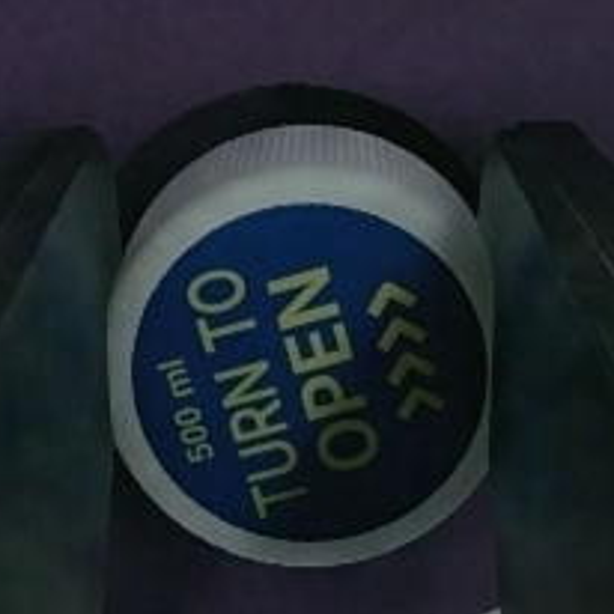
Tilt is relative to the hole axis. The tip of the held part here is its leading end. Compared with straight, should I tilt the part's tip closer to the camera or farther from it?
Closer to the camera.

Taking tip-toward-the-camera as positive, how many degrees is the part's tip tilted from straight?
-6 degrees

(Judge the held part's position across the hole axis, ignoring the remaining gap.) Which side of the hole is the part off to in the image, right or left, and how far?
Right, 1.2 mm

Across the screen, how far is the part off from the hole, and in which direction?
1.2 mm to the right

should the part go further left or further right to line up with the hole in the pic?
further left
